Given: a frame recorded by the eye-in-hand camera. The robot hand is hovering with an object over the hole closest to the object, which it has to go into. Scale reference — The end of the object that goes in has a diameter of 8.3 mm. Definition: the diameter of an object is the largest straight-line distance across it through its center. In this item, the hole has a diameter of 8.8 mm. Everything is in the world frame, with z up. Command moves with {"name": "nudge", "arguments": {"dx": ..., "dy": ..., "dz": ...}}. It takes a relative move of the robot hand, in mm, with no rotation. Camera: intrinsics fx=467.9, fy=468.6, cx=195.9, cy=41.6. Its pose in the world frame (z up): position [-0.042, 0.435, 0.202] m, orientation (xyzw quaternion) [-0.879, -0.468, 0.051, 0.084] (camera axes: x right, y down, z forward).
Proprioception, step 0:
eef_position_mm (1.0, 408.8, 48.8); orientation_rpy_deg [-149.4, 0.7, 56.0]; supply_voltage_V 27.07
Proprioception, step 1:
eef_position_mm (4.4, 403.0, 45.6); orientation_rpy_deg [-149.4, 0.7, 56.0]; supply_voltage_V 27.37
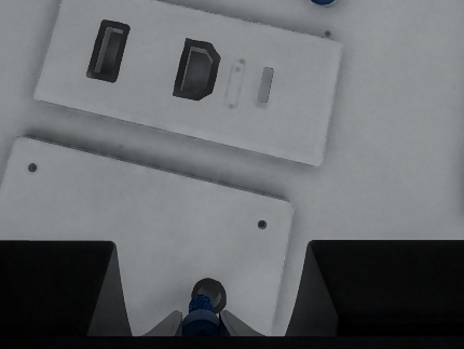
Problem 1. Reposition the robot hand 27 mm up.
{"name": "nudge", "arguments": {"dx": 0.0, "dy": 0.0, "dz": 27.0}}
